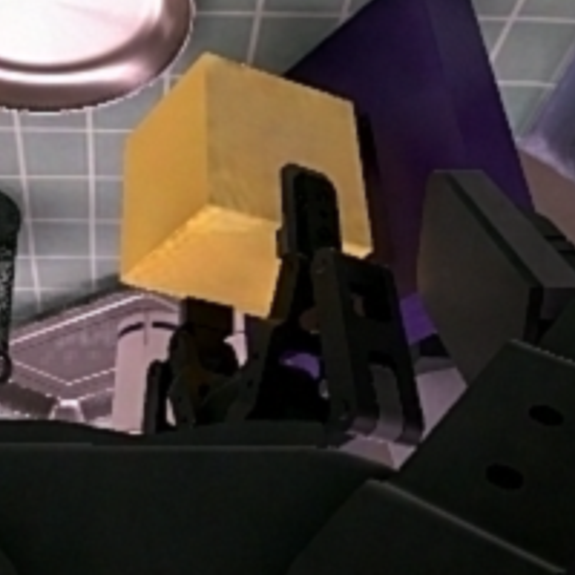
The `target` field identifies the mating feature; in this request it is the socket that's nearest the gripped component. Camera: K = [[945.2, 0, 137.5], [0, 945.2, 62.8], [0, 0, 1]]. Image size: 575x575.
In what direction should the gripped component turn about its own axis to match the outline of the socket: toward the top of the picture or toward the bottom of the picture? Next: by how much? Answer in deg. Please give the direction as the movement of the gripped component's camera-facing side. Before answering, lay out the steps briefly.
Across its leading end, its midline runs from (302, 143) to (316, 287)
Matched to the socket, that would run from (300, 144) to (317, 286)
So it's rolled about 2° toward the bottom of the picture
So: Up, 2°
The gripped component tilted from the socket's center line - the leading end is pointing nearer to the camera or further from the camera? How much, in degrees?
Nearer, 4°
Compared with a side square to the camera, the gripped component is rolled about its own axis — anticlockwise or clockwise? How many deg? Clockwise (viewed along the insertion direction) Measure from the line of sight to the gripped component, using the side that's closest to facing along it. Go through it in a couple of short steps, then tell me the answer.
Across its leading end, its midline runs from (302, 143) to (316, 287)
Square to the camera, that would run from (330, 133) to (286, 291)
So it's rolled about 35° anticlockwise
So: Anticlockwise, 35°
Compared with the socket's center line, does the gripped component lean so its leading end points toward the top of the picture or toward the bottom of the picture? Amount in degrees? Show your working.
Leading end at (308, 211)
50 mm back along its center line: (205, 180)
If it were straight, that would be at (210, 177)
The difference has a component of 3.5 px toward the bottom of the picture
At about 2.53 px/mm, that's 3.5 / 2.53 = 1.4 mm
Its tail end leans asin(1.4 / 50) = 2° that way, so its leading end points toward the top of the picture
So: Up, 2°
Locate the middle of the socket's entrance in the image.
(321, 219)
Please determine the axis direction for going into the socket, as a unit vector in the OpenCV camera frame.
[0.85, 0.33, 0.41]
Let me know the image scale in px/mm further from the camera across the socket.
1.5
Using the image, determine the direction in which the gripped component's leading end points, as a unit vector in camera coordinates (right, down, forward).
[0.88, 0.31, 0.35]
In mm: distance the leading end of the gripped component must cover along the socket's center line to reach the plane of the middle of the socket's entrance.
9.6 mm
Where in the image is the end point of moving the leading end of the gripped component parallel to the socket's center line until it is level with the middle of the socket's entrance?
(326, 217)
